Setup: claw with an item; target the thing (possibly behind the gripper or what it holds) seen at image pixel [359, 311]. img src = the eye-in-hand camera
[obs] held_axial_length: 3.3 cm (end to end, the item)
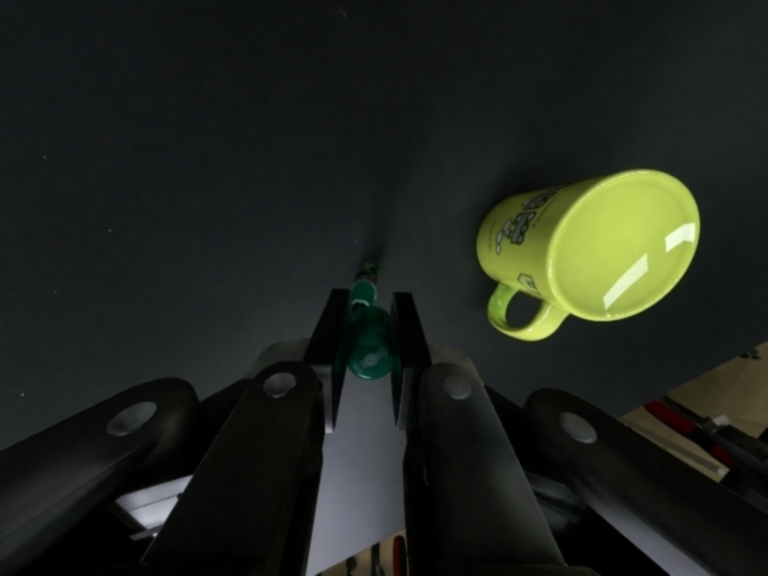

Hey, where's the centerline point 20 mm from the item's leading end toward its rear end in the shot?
x=371, y=342
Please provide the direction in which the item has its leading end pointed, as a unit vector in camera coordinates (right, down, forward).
[-0.05, -0.13, 0.99]
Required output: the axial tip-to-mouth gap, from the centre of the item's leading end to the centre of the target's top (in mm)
14
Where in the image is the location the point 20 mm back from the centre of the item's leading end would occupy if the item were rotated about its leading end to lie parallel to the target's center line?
x=369, y=349
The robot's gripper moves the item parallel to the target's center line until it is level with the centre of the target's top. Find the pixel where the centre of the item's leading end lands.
x=372, y=312
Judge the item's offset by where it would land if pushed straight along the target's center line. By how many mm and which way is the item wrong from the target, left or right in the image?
7 mm right
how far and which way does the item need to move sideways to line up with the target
7 mm left
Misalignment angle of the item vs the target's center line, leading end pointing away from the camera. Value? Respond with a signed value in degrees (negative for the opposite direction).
8
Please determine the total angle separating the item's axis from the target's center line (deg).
8
